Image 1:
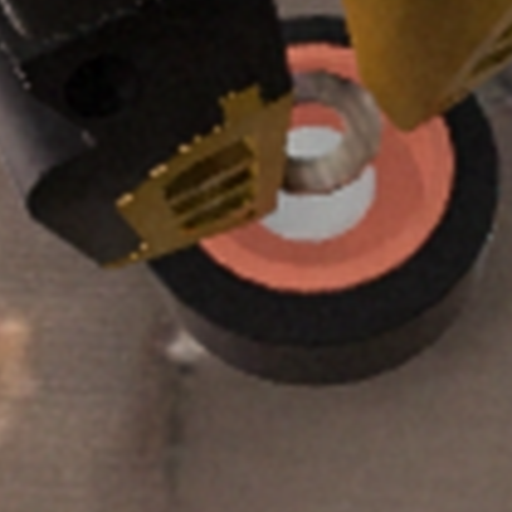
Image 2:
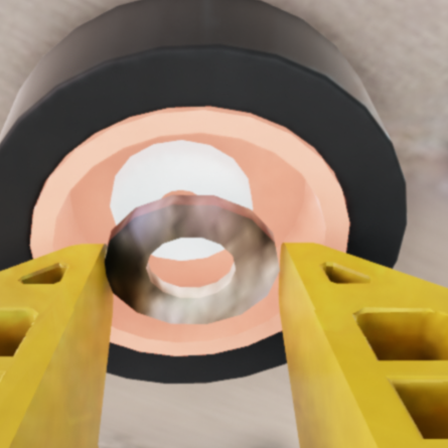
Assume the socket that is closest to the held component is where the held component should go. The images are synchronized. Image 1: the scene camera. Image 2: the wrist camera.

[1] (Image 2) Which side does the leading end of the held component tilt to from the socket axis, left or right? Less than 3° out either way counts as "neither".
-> neither
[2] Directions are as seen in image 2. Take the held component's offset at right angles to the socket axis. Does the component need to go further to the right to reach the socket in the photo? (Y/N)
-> N
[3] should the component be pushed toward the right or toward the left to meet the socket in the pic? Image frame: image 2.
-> toward the left
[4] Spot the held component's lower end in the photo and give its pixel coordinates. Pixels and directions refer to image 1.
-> (309, 133)
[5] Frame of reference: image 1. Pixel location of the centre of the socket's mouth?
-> (313, 154)
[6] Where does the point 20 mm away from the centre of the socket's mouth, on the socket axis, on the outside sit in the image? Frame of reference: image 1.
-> (305, 82)
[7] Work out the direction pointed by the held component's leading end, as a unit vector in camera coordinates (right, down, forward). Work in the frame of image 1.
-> [-0.03, 0.57, 0.82]
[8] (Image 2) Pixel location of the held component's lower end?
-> (190, 258)
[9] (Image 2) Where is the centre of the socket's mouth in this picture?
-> (186, 249)
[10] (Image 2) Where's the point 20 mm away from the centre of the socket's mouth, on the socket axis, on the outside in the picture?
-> (188, 361)
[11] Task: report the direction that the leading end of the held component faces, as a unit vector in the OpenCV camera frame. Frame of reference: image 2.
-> [0.03, -0.54, 0.84]
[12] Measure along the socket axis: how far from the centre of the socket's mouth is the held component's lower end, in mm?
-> 3.6 mm
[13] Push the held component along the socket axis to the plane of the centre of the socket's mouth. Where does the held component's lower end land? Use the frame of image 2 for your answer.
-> (190, 241)
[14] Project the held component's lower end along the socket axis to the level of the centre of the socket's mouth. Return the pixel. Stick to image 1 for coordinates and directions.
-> (311, 145)
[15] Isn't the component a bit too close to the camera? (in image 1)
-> No
